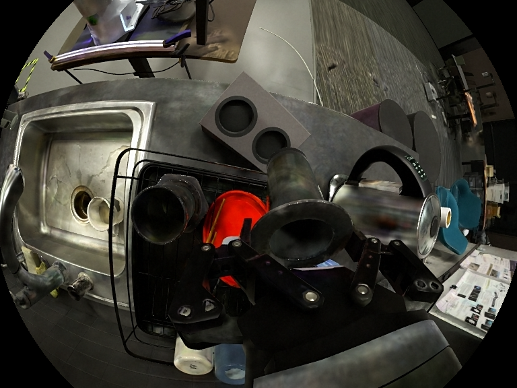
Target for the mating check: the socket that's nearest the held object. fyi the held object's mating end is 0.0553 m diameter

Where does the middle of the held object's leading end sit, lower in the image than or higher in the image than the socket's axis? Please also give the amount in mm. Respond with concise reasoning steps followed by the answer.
Leading end at (287, 166), socket at (271, 146)
Gap along the axis ≈ 83.8 mm
Pushed straight in, it lands at (272, 148)
Its miss has a component of 1.7 px toward the bottom of the picture
Scale that way ≈ 0.56 px/mm
Offset = 1.7 / 0.56 = 3.0 mm
Answer: Lower, 3.0 mm
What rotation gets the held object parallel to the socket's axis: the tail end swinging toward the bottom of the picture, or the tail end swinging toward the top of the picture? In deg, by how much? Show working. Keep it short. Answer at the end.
Leading end at (287, 166)
50 mm back along its center line: (292, 188)
If it were straight, that would be at (301, 184)
The difference has a component of 4.1 px toward the bottom of the picture
At about 0.83 px/mm, that's 4.1 / 0.83 = 4.9 mm
Its tail end leans asin(4.9 / 50) = 6° that way, so its leading end points toward the top of the picture
Answer: Up, 6 deg
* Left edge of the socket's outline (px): (255, 147)
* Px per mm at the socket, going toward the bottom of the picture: 0.6
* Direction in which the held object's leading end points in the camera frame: [0.03, -0.59, 0.80]
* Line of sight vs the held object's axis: 29 deg
